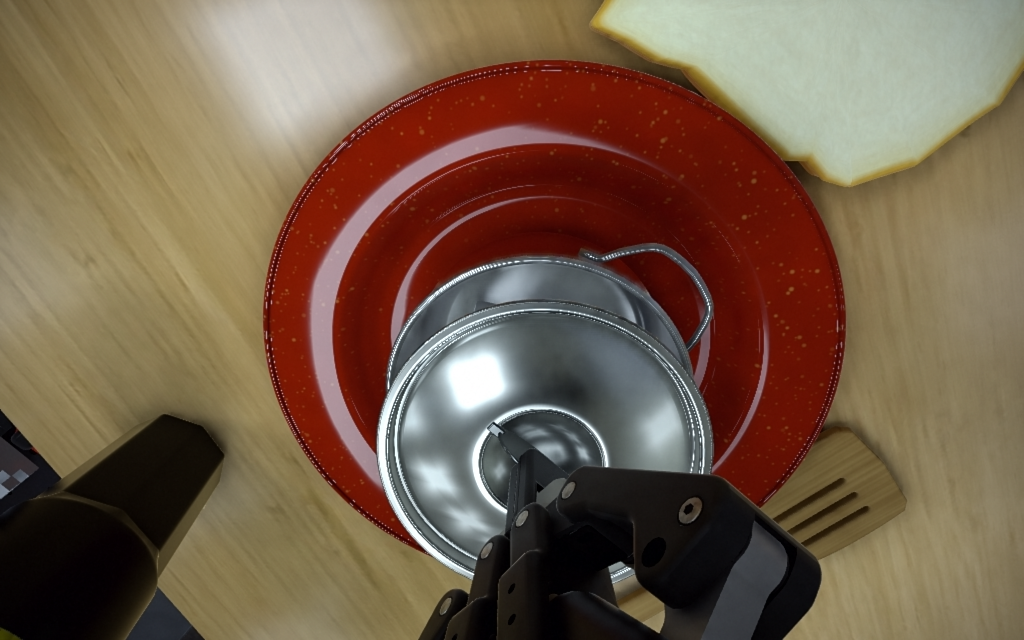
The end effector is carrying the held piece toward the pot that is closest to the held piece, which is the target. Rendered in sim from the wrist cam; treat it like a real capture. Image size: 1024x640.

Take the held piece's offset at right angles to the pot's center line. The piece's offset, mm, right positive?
2.1 mm

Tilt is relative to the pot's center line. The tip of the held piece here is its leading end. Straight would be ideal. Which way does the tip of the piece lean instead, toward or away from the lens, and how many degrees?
Away from the lens, 6°

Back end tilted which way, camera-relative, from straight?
Toward the camera.

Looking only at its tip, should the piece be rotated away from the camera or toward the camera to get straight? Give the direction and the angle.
Toward the camera, 6°

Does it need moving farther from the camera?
No.

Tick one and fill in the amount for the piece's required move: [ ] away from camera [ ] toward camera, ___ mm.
Toward camera, 10.5 mm

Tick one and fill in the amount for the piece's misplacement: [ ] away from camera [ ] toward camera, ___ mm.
Away from camera, 10.5 mm
